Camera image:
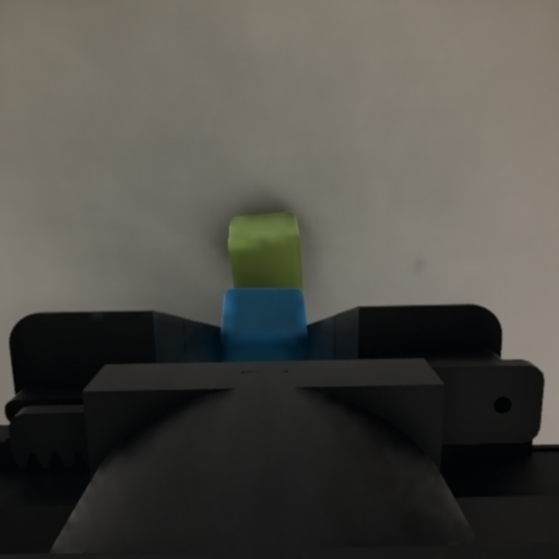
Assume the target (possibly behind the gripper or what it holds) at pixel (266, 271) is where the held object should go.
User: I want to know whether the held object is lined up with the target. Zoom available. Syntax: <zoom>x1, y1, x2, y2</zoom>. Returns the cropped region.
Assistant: <zoom>160, 160, 380, 380</zoom>
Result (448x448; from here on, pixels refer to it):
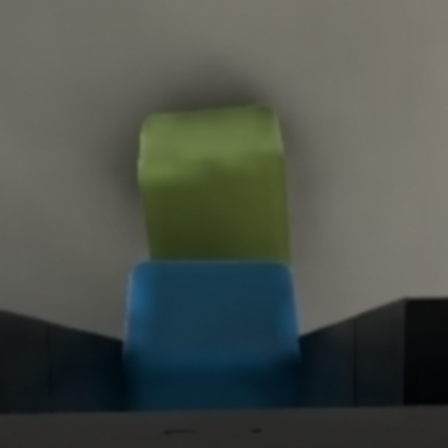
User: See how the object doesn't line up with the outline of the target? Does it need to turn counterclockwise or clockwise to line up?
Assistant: counterclockwise
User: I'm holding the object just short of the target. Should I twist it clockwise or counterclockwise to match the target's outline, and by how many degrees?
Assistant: Counterclockwise, 6 degrees.
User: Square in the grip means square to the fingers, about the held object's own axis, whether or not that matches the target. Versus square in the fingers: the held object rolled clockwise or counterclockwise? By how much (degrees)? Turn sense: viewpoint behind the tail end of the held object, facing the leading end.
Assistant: clockwise, 2 degrees
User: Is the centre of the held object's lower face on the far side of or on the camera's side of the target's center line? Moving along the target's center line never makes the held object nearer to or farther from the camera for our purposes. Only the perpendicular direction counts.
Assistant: far side
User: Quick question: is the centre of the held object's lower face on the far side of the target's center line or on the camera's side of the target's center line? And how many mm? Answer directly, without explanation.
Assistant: far side, 6.1 mm
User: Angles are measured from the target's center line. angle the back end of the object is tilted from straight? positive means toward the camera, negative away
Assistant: -5°
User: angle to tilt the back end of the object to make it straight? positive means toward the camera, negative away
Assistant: +5°
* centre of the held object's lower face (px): [210, 317]
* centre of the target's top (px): [217, 226]
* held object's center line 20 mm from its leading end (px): [211, 396]
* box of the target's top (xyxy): [139, 159, 290, 290]
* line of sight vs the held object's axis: 38 degrees
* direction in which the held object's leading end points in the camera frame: [-0.03, -0.56, 0.83]
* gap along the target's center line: 20.7 mm
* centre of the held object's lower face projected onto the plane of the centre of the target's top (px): [208, 256]
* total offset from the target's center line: 6.4 mm
